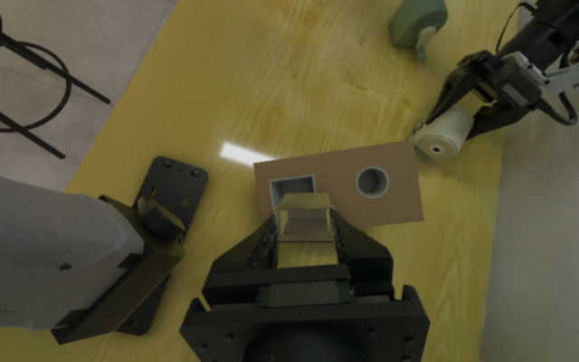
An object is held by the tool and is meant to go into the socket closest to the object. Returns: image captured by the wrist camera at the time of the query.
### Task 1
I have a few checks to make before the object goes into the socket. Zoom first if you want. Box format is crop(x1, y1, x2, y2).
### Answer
crop(240, 140, 370, 270)
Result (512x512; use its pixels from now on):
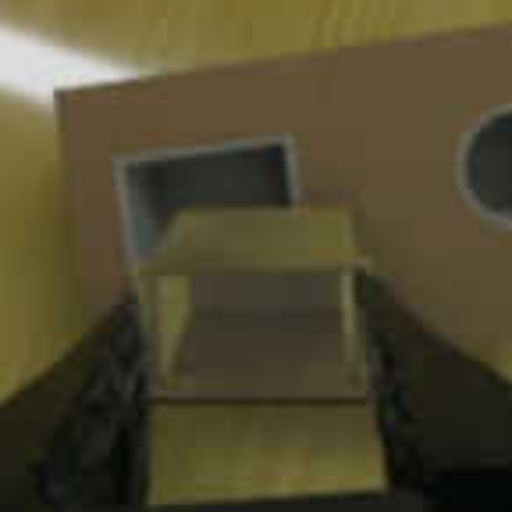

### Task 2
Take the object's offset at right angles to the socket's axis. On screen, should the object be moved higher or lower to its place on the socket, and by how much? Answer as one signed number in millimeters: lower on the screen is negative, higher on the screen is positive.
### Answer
+13.1 mm

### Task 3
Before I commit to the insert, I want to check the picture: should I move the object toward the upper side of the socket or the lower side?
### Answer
Move it toward the upper side in the picture.

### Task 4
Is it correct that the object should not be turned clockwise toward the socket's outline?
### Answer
Yes

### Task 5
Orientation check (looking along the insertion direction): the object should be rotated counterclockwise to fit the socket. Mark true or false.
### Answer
True

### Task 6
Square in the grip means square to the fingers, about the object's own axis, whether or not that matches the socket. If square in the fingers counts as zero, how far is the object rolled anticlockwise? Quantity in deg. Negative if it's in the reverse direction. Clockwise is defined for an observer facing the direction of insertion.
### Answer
-5

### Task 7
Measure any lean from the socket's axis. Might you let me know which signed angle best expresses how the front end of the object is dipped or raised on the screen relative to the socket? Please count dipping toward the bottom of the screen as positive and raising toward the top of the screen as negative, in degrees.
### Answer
-8°

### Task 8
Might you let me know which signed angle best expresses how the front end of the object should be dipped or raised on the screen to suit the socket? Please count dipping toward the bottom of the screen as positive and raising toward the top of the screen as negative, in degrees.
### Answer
+8°
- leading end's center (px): [265, 259]
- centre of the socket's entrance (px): [210, 206]
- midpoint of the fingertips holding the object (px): [251, 307]
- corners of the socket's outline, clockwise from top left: [123, 164], [283, 142], [298, 250], [137, 269]
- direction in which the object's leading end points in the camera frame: [0.12, -0.17, 0.98]
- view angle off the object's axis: 16°
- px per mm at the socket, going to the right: 3.8
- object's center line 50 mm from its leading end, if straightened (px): [251, 292]
